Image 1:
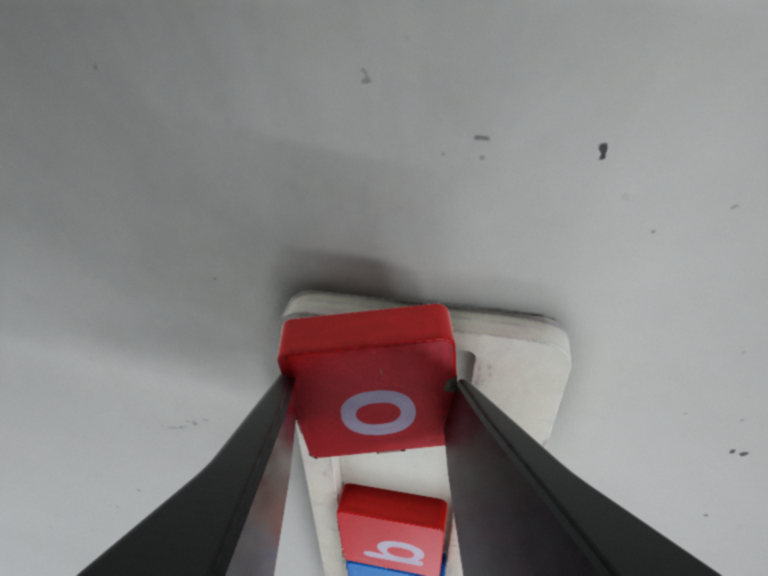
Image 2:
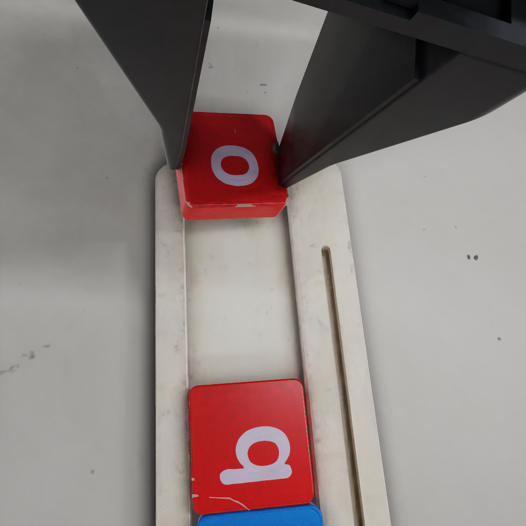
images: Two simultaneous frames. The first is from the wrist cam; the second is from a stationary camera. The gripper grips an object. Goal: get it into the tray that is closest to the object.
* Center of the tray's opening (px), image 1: [394, 439]
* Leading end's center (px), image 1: [374, 368]
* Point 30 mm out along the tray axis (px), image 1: [368, 562]
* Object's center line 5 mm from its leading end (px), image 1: [374, 387]
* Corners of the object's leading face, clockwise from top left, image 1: [280, 319], [448, 301], [453, 409], [313, 423]
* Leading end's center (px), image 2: [225, 173]
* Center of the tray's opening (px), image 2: [241, 273]
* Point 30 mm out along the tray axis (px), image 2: [245, 236]
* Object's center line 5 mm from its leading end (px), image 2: [229, 165]
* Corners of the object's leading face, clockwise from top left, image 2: [169, 128], [263, 131], [281, 217], [182, 221]
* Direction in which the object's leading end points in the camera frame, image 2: [-0.30, 0.34, 0.89]
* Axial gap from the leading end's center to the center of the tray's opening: 5.5 mm
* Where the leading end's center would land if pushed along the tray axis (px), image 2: [225, 181]
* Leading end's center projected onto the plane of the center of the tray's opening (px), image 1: [379, 349]
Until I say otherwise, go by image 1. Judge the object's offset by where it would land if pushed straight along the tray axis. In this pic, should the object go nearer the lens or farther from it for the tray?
Farther
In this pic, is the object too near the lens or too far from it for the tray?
Too near
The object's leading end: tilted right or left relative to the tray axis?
Left
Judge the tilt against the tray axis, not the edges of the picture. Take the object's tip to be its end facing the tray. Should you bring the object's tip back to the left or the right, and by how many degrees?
The right, 13°
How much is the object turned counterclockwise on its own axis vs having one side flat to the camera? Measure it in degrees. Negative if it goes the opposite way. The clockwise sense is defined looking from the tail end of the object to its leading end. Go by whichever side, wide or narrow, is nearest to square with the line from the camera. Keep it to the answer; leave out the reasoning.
6
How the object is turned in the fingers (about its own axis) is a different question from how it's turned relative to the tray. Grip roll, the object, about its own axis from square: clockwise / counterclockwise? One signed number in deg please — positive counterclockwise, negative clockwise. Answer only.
12
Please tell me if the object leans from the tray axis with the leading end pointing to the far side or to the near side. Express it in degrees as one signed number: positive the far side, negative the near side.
3
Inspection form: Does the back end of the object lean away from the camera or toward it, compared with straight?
The back end leans 3° toward the camera.
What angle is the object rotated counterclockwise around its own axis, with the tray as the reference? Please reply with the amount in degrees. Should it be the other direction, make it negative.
6
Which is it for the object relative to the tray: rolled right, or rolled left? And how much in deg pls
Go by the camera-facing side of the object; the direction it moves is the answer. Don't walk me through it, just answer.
Left, 6 degrees
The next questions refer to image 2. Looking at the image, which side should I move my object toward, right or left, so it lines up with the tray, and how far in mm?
Right, 6.3 mm
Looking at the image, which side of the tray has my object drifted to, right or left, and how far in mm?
Left, 6.3 mm
